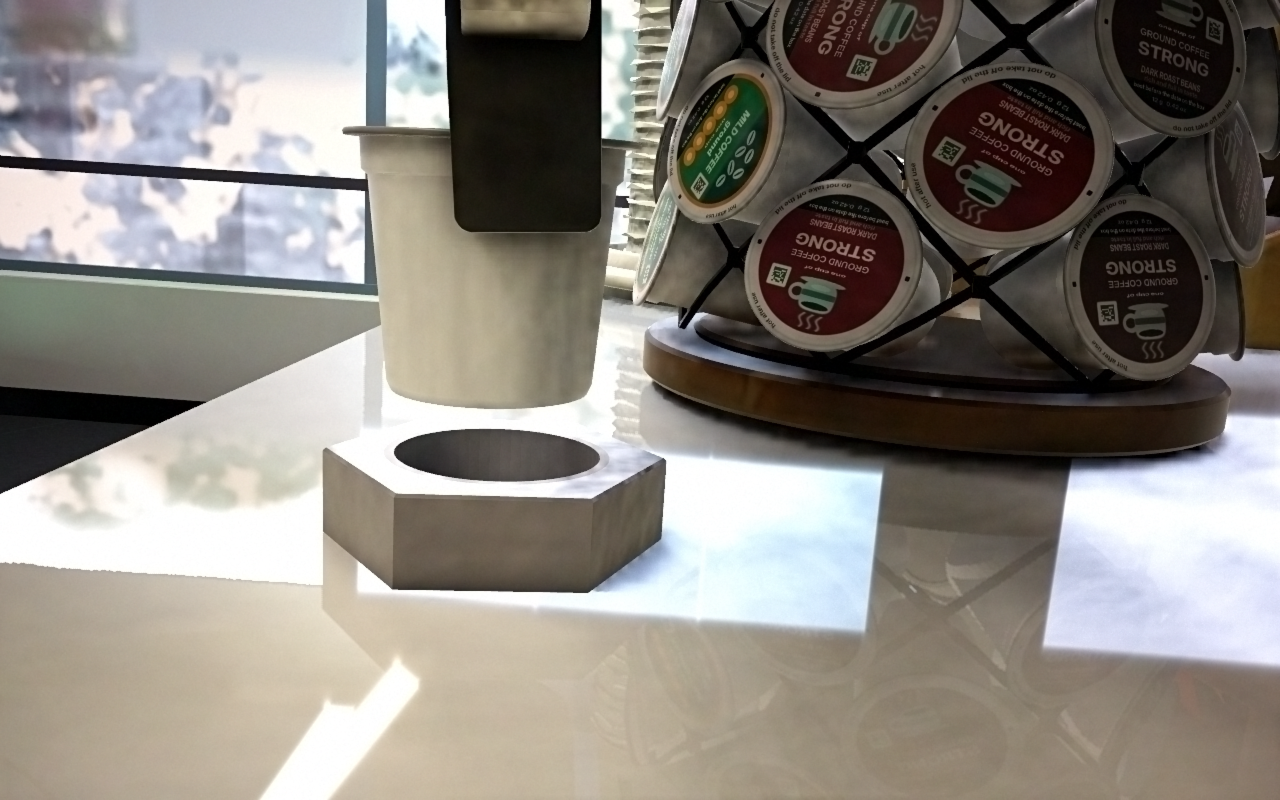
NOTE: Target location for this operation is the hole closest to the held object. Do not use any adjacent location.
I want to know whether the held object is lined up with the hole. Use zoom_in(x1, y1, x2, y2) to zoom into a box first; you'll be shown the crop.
zoom_in(270, 100, 730, 560)
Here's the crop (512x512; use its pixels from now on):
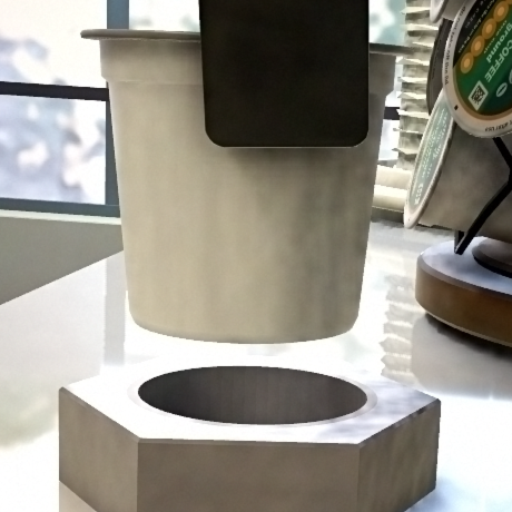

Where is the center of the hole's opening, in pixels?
[253, 392]

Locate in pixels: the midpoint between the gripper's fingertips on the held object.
[279, 139]

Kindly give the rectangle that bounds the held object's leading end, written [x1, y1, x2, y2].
[131, 301, 356, 347]

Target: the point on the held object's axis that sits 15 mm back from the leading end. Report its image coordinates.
[246, 230]

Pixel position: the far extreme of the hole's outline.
[254, 365]

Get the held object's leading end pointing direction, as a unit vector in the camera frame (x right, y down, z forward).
[-0.05, 0.98, 0.21]

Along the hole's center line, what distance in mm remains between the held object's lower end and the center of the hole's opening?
14.7 mm

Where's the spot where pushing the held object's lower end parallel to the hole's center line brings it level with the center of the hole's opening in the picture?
[241, 410]

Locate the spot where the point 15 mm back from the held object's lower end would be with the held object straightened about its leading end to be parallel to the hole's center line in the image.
[248, 230]

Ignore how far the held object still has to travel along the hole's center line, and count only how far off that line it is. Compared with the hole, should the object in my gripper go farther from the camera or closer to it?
It should go farther from the camera.

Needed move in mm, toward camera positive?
-11.4 mm

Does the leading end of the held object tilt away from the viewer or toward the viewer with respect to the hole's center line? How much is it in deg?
0°

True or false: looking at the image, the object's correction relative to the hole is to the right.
True

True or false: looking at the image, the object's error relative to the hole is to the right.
False
